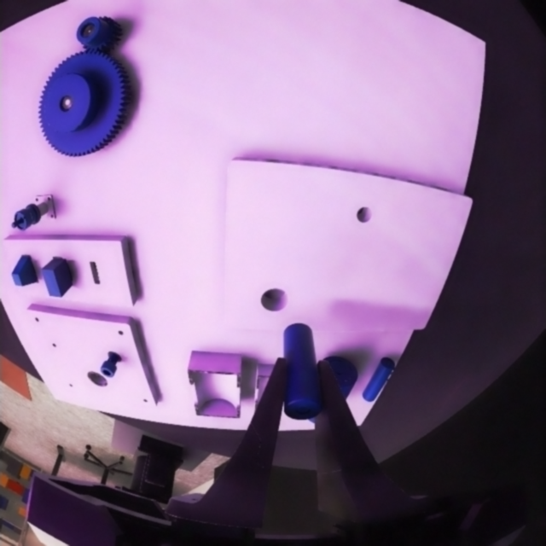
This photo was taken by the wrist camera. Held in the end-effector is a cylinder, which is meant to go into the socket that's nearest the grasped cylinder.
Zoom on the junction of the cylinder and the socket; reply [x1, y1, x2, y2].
[220, 280, 420, 480]
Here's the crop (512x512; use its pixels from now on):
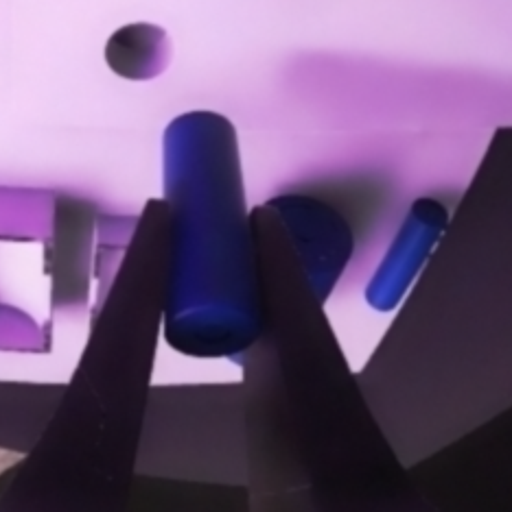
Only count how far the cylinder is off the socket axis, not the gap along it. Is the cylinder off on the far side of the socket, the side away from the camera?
Yes
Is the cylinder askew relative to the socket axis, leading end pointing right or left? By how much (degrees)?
Right, 4 deg
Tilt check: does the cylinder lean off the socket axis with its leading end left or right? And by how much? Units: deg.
Right, 4 deg
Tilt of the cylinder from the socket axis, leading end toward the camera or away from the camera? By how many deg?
Away, 2 deg
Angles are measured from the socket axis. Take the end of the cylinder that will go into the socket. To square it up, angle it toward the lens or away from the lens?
Toward the lens
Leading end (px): [199, 138]
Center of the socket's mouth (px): [140, 52]
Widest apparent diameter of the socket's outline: 70 px
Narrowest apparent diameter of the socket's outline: 57 px
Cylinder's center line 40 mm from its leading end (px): [210, 290]
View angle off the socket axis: 36 deg
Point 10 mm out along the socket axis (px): [143, 77]
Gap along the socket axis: 29.2 mm
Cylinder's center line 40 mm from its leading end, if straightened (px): [227, 294]
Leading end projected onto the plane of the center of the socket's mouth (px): [184, 56]
